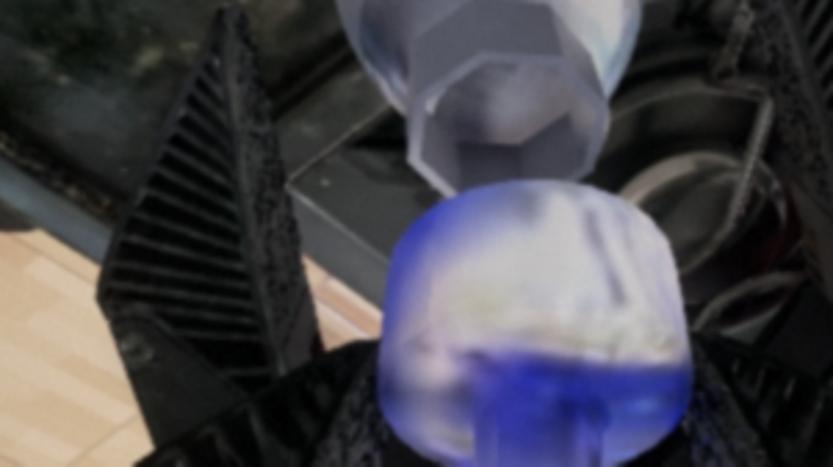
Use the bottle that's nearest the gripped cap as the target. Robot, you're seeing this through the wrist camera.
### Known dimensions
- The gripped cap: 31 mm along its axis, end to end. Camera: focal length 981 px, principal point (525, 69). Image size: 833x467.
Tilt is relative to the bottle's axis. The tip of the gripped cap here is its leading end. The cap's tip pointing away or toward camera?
toward
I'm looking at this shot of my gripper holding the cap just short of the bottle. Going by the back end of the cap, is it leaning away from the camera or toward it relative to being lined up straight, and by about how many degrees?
Away from the camera, 5°
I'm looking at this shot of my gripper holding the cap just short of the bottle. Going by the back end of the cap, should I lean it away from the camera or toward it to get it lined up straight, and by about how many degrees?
Toward the camera, 5°
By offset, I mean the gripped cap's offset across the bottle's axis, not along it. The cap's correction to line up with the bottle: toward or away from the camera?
Toward
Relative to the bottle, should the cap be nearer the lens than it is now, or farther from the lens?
Nearer
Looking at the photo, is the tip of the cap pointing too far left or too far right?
It's pointing too far right.
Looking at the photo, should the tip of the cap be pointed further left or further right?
It should be pointed further left.
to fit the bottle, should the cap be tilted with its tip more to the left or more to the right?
left
